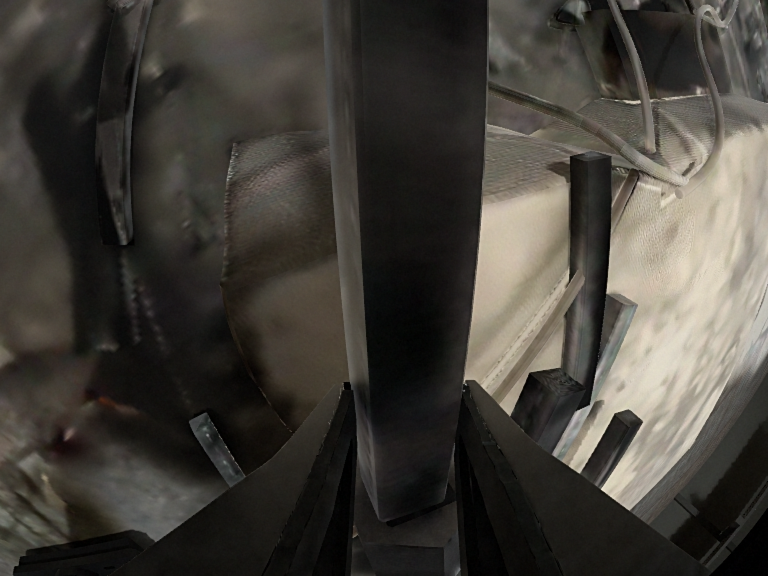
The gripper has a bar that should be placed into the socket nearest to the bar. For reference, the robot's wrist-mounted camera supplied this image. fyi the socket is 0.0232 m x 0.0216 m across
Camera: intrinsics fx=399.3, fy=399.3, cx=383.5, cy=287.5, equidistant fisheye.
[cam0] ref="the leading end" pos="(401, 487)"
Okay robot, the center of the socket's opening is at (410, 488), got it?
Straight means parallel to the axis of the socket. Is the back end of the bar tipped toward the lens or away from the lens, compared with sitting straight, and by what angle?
Toward the lens, 2.0°
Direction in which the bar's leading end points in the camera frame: [0.02, 0.86, 0.50]
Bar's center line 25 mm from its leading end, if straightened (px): (392, 438)
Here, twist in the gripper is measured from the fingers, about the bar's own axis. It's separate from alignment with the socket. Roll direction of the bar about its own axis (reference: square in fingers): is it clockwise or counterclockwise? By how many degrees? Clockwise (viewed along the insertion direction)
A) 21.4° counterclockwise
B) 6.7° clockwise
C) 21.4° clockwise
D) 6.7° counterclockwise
A
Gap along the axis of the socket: 1.7 mm
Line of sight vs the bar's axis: 31.2°
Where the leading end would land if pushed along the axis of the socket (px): (402, 490)
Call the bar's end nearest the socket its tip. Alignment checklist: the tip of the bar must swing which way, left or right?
right
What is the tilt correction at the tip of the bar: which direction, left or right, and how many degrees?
Right, 5.7°
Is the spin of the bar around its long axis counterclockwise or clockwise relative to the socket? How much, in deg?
0.8° clockwise
